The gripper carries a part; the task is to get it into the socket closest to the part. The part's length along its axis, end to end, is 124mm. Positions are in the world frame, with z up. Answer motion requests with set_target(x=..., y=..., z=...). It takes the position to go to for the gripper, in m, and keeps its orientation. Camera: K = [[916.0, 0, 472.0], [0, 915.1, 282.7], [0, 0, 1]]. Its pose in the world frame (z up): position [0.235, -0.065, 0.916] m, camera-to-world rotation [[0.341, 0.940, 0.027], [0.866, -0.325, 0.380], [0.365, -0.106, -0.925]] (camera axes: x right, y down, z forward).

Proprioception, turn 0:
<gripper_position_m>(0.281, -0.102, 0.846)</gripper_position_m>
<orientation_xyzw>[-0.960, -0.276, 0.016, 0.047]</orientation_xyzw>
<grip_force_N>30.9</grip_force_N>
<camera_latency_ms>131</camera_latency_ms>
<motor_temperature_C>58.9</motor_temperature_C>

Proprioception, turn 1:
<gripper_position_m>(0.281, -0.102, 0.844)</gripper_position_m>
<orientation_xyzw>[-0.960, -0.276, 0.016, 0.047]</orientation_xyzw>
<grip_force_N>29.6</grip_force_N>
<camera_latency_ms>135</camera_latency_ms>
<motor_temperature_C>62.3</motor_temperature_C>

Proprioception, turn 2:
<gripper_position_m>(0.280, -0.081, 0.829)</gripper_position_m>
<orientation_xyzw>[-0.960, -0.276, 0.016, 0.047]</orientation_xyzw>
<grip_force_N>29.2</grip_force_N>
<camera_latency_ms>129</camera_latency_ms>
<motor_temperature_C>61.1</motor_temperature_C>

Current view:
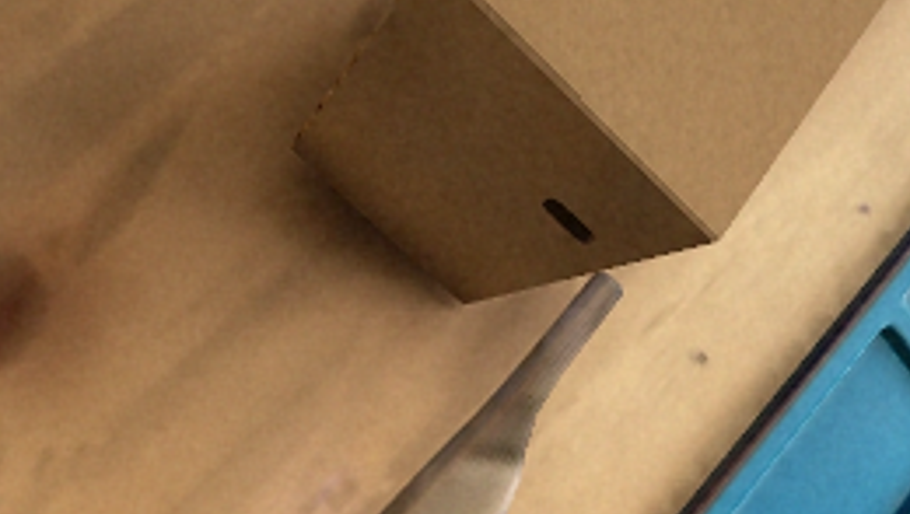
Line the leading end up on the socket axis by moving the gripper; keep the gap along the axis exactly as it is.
set_target(x=0.275, y=-0.084, z=0.824)

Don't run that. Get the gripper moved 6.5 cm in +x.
set_target(x=0.345, y=-0.081, z=0.829)

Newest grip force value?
29.2 N
